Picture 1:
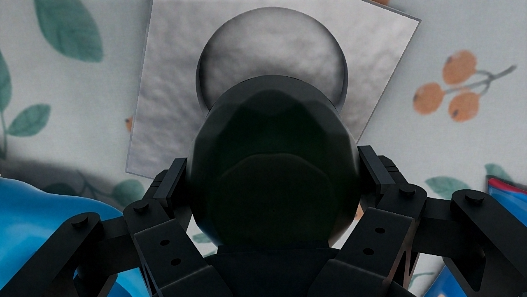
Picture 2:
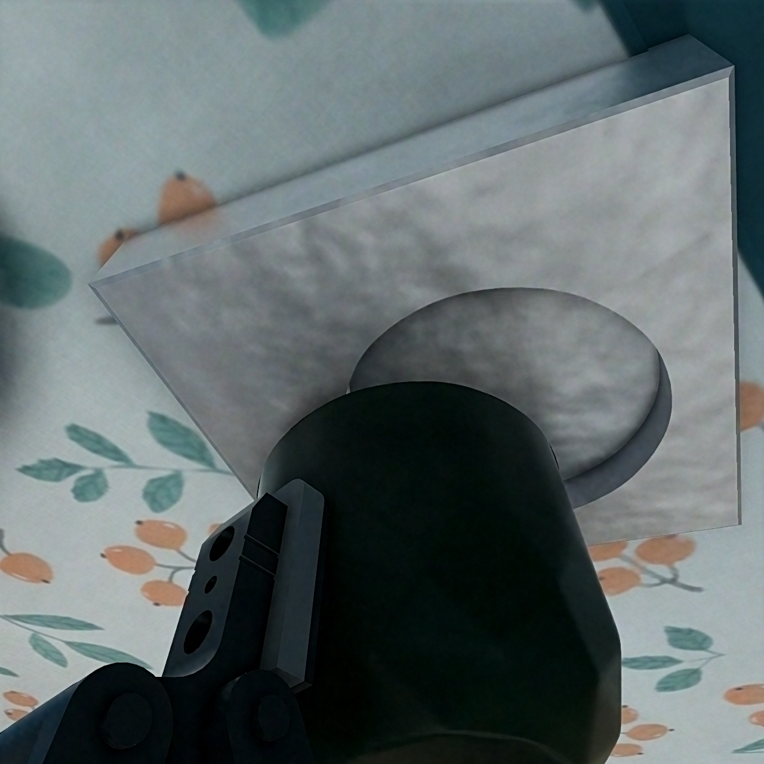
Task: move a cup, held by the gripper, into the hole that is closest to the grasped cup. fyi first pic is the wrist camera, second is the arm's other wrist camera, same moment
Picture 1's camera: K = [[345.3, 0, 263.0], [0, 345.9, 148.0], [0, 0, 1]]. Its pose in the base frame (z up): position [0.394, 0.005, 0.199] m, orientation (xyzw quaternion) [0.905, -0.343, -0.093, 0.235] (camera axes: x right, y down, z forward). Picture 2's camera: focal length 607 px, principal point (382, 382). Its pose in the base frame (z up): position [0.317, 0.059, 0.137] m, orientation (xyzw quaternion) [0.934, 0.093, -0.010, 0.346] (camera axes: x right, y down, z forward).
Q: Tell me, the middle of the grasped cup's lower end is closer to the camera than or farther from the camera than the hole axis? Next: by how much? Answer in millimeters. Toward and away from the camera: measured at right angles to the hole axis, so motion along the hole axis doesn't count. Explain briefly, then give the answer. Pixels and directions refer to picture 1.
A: Picture 1: leading end at (272, 149), hole at (271, 88)
Picture 2: leading end at (409, 508), hole at (501, 424)
Let g be the gap along the axis, d the offset away from picture 1's camera, and s the offset to the right in picture 1
s ≈ -0.6 mm
In picture 1 it looks 31.9 mm out along the axis: 0.33 g + 0.94 d = 31.9
In picture 2 it looks 19.7 mm out along the axis: 0.7 g + 0.36 d + 0.62 s = 19.7
Solving: g = 13.7 mm, d = 29.1 mm
Final answer: Farther, 29.1 mm
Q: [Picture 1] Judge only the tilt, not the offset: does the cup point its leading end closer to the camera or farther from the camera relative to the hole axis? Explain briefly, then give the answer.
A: If it were straight, the cup would be seen about 29° from end-on
It's seen about 19° from end-on
Its back end leans 29 - 19 = 10° closer to the camera, so its leading end points farther from the camera
Final answer: Farther
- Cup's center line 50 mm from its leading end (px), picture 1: (273, 189)
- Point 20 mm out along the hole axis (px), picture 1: (272, 102)
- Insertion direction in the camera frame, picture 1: [0.01, -0.49, 0.87]
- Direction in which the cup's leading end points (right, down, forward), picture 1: [0.03, -0.32, 0.95]
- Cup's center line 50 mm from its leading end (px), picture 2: (433, 696)
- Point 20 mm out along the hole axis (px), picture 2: (507, 485)
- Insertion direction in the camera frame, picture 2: [0.08, -0.64, 0.76]
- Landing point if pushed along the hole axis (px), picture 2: (411, 468)
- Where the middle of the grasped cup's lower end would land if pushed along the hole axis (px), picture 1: (272, 137)
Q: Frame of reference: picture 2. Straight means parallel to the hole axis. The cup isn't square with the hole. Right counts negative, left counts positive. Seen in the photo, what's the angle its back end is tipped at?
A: -8°
